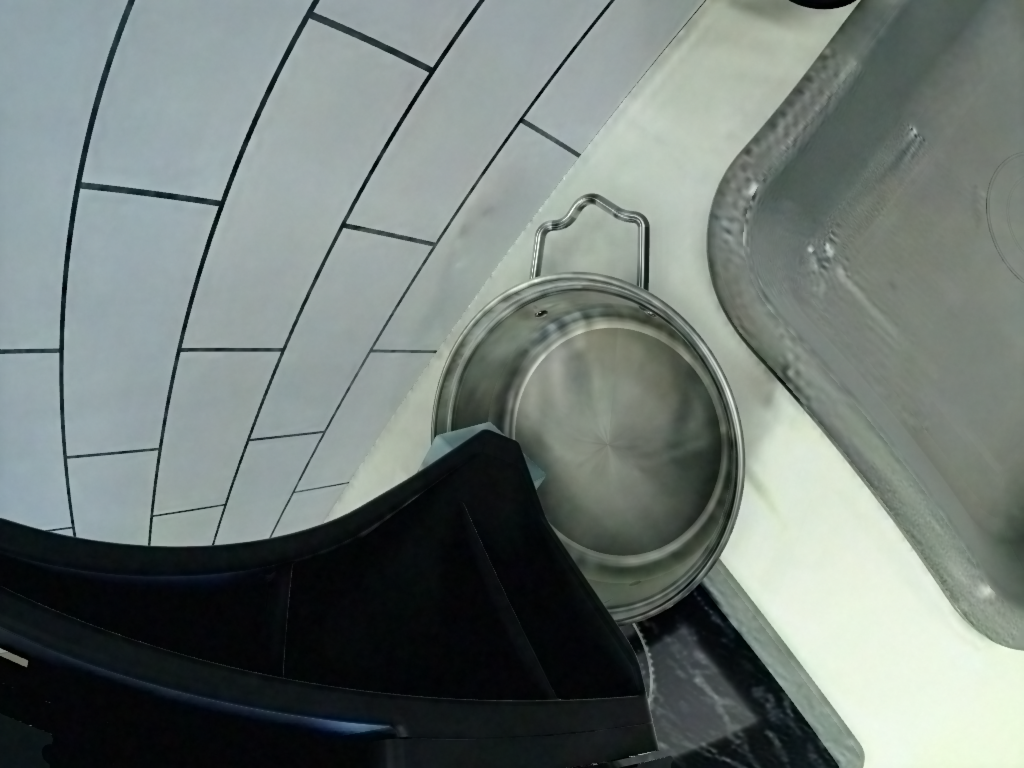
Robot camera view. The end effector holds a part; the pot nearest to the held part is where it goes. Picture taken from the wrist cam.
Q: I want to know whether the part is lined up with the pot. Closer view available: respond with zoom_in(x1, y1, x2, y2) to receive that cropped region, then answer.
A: zoom_in(240, 158, 850, 768)
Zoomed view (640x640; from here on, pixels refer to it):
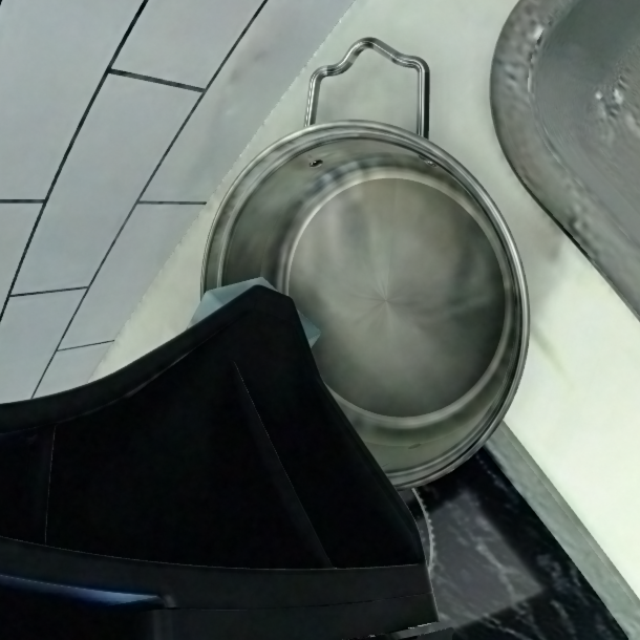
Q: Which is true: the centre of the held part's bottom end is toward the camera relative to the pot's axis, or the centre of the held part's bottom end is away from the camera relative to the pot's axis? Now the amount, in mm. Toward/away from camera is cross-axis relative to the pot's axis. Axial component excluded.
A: away, 20.4 mm
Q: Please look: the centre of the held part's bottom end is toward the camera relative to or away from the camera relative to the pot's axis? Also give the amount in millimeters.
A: away, 20.4 mm
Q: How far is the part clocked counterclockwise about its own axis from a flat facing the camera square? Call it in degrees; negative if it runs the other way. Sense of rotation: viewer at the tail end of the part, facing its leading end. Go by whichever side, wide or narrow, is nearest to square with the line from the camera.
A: 27
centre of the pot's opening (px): (334, 315)
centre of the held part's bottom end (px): (271, 334)
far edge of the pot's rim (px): (211, 349)
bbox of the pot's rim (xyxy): [205, 127, 519, 486]
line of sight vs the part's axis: 39°
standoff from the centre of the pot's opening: 2.3 mm
